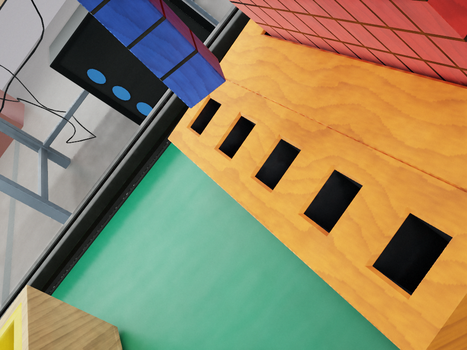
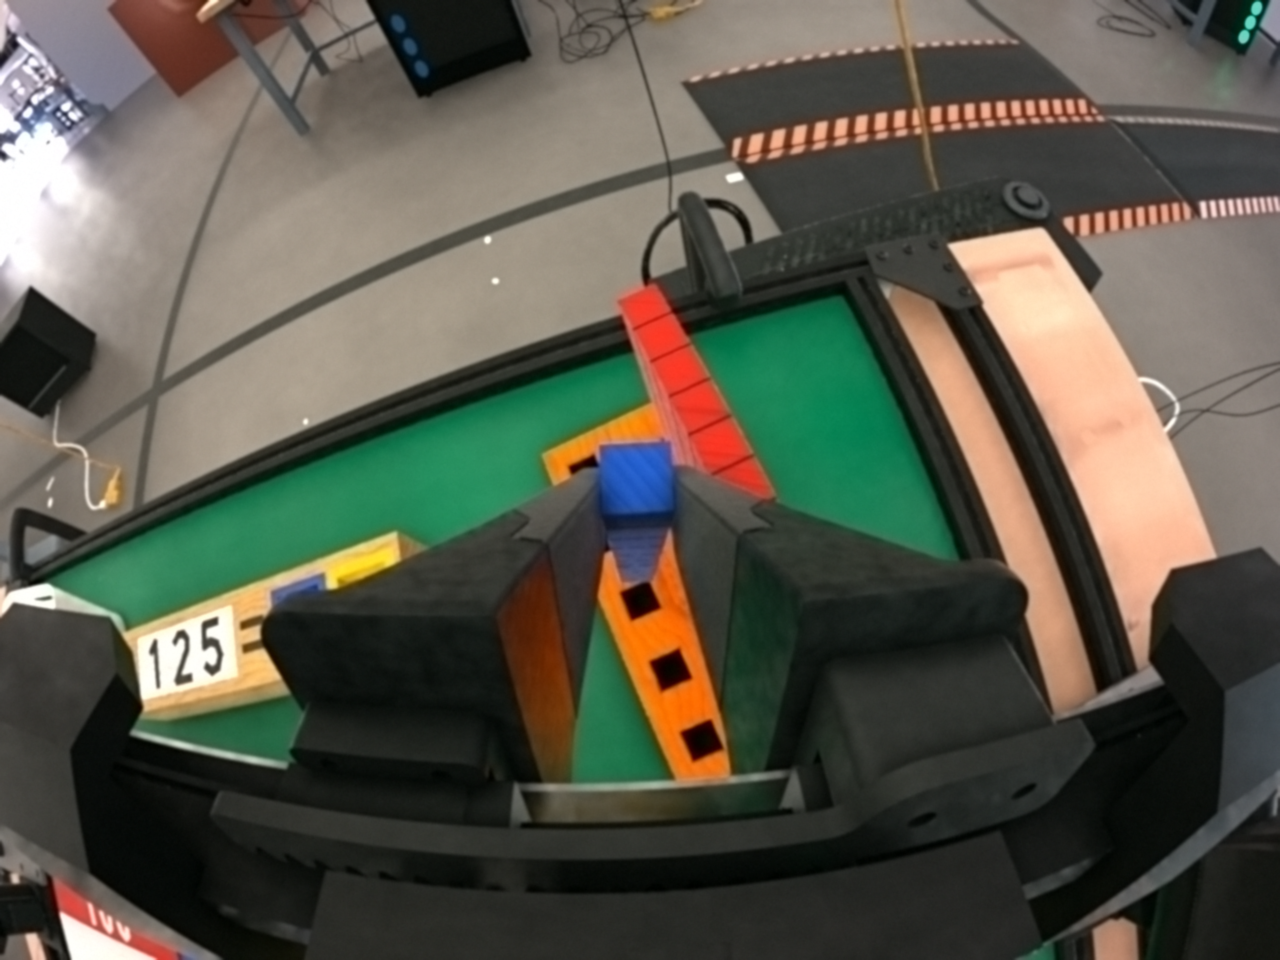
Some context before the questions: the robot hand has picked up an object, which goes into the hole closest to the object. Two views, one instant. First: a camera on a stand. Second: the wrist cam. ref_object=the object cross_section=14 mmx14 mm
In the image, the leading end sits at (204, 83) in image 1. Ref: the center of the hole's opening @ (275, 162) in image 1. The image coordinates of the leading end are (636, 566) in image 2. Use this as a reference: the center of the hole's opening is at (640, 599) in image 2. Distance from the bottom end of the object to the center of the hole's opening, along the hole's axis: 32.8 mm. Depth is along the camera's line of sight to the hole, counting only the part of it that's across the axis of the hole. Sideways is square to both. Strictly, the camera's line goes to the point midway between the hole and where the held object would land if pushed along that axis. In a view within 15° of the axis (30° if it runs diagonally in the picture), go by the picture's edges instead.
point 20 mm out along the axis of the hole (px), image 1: (229, 130)
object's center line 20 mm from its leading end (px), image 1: (162, 40)
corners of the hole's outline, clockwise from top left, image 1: (279, 135), (301, 148), (271, 191), (251, 175)
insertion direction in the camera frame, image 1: [0.74, 0.49, 0.46]
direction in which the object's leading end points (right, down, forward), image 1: [0.60, 0.54, 0.59]
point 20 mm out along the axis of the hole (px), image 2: (632, 593)
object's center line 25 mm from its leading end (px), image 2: (636, 558)
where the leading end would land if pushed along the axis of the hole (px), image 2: (648, 579)
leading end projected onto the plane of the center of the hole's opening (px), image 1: (279, 138)
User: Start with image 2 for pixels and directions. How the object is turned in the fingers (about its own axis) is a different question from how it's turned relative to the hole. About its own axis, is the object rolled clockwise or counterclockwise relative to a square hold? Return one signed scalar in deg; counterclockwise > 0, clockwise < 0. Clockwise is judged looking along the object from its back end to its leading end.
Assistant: 0
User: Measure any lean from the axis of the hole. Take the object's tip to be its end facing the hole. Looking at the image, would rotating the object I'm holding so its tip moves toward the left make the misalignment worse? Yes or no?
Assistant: Yes
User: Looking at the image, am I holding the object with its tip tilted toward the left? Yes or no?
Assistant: Yes
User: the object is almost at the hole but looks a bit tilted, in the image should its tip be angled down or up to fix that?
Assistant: its tip should be angled down.
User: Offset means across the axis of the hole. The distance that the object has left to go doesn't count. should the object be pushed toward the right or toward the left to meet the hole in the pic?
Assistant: toward the left
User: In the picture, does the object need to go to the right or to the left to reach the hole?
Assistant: It needs to go to the left.
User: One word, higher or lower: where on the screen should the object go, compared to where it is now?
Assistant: lower
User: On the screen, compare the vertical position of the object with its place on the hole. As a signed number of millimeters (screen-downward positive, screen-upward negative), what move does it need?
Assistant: +9 mm
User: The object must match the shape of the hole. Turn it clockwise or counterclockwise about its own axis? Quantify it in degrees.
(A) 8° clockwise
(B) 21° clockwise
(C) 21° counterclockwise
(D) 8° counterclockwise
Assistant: C
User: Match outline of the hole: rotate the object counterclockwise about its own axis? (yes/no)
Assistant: yes
